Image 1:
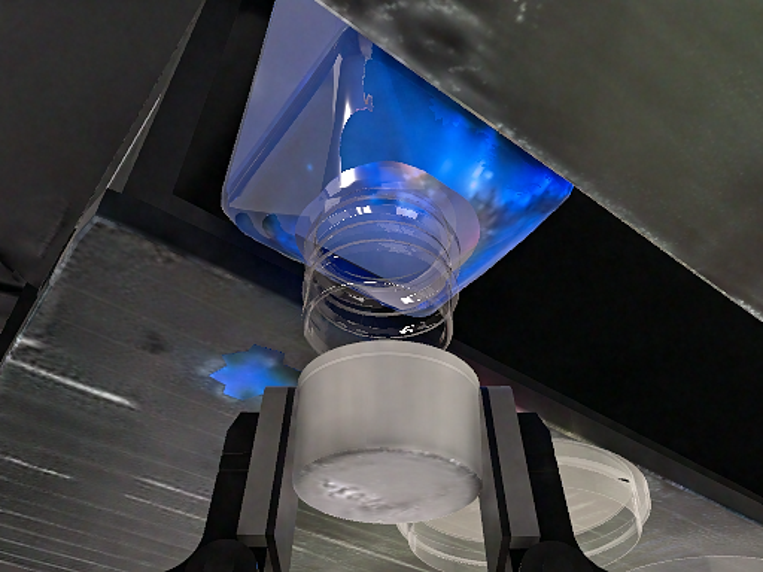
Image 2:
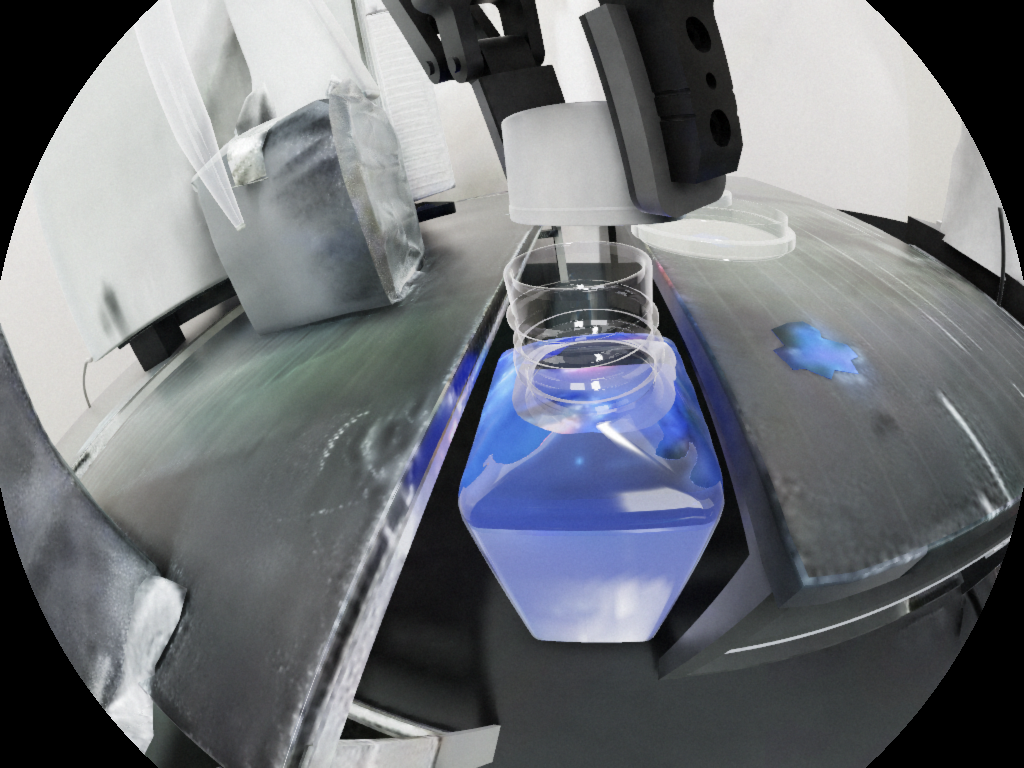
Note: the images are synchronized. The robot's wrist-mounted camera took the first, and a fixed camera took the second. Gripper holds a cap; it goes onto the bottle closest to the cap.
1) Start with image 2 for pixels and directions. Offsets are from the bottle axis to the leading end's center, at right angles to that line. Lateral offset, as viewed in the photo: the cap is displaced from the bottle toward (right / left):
Right
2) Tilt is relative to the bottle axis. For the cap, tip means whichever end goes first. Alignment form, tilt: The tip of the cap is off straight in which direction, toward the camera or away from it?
The tip is off straight by 2.8° toward the camera.
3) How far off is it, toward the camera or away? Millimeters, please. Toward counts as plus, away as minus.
-8.1 mm
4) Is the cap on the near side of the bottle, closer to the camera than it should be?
No
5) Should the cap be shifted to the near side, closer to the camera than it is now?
Yes
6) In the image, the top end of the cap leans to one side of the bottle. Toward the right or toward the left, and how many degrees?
Toward the right, 3.2°
